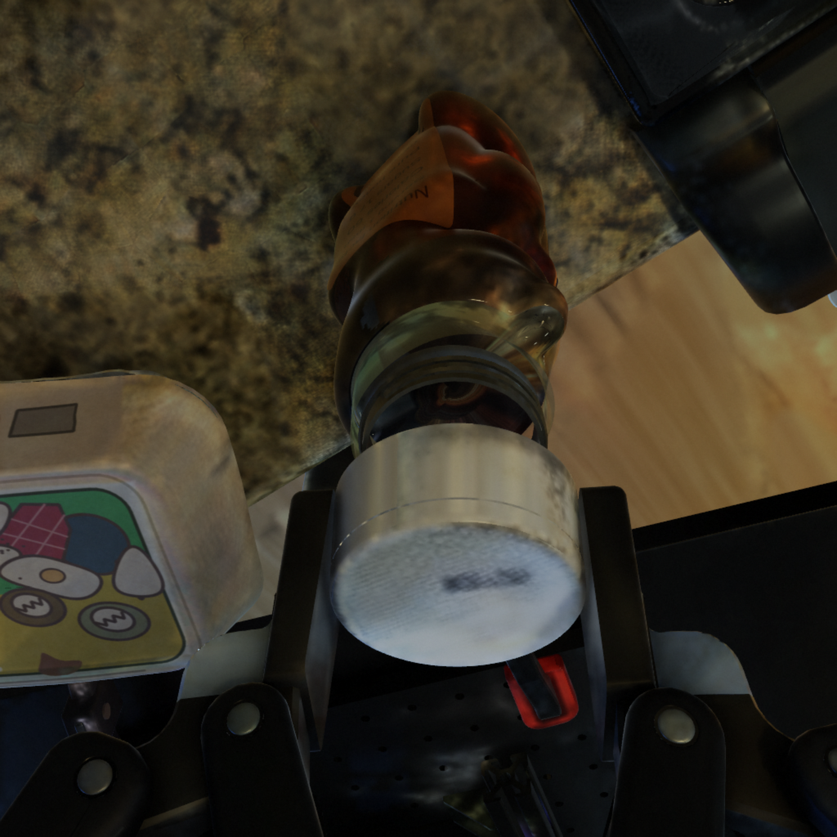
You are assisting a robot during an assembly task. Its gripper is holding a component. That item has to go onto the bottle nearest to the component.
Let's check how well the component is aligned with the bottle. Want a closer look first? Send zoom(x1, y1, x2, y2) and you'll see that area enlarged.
zoom(270, 330, 620, 680)
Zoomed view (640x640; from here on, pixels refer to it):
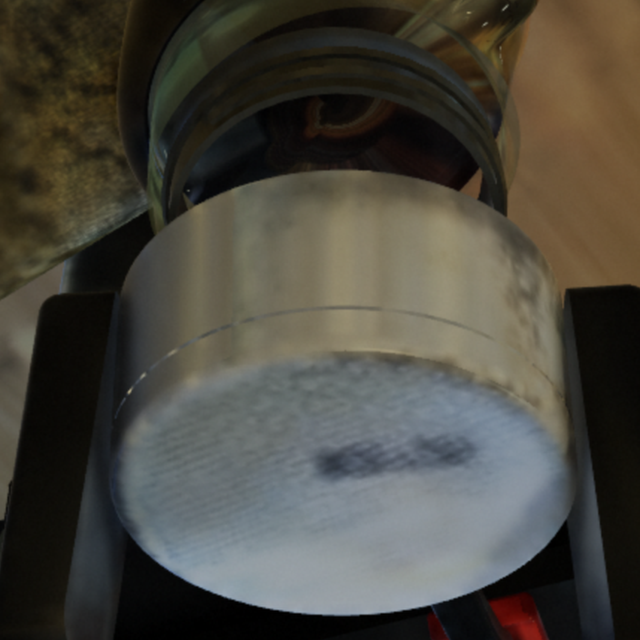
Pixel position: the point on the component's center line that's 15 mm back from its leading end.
(341, 459)
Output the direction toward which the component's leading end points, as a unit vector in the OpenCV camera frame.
[0.01, -0.70, 0.71]
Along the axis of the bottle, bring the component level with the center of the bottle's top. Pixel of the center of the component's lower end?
(334, 245)
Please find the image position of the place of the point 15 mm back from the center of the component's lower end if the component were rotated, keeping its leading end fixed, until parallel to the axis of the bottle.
(345, 433)
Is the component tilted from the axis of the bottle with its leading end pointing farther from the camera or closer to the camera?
closer
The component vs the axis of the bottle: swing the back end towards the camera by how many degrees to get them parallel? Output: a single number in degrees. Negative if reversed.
12
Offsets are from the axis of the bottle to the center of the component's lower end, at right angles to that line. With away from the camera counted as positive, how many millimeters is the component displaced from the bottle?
1.6 mm
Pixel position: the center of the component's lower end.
(339, 324)
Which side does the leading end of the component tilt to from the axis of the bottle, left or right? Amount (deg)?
right, 2°
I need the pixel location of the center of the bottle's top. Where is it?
(335, 231)
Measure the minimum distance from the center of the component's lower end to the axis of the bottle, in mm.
1.6 mm
